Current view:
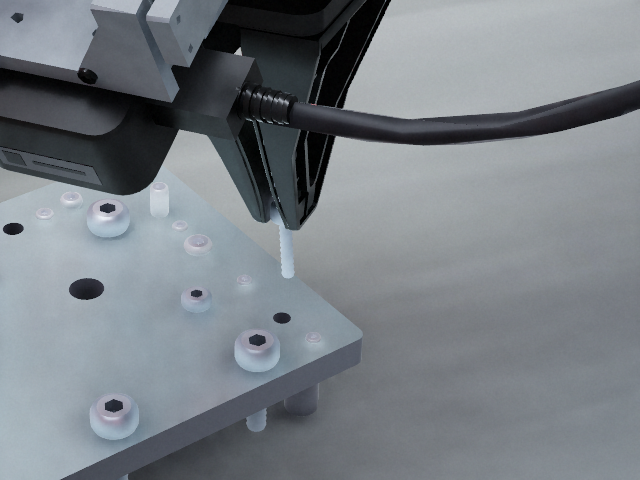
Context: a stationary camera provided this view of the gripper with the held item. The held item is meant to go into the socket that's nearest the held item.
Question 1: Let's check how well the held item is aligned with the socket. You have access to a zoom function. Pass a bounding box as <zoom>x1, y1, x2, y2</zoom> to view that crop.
<zoom>200, 210, 360, 370</zoom>
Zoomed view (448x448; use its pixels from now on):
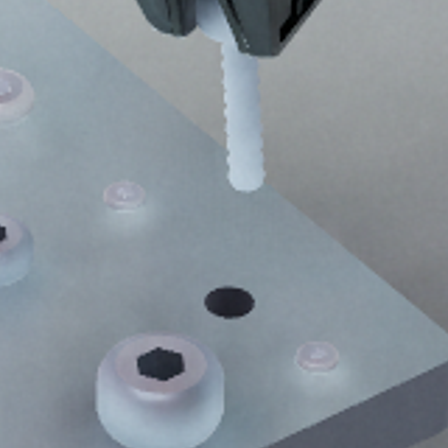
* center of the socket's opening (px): (229, 302)
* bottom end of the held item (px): (247, 182)
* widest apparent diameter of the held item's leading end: 37 px
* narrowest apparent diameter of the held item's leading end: 22 px
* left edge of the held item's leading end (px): (228, 182)
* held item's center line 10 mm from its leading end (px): (242, 100)
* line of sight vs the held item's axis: 54 deg
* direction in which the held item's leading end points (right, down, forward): [0.03, 0.82, 0.57]
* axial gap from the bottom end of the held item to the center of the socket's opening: 9.3 mm
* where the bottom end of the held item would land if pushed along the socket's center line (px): (245, 255)
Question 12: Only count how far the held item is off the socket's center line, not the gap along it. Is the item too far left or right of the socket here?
right
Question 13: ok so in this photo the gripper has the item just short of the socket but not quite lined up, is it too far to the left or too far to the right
too far to the right
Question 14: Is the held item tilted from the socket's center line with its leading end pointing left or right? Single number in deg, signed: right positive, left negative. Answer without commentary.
4
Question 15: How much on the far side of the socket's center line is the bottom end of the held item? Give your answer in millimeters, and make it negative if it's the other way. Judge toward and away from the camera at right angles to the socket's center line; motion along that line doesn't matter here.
7.5
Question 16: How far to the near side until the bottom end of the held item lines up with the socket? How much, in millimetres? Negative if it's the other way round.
7.5
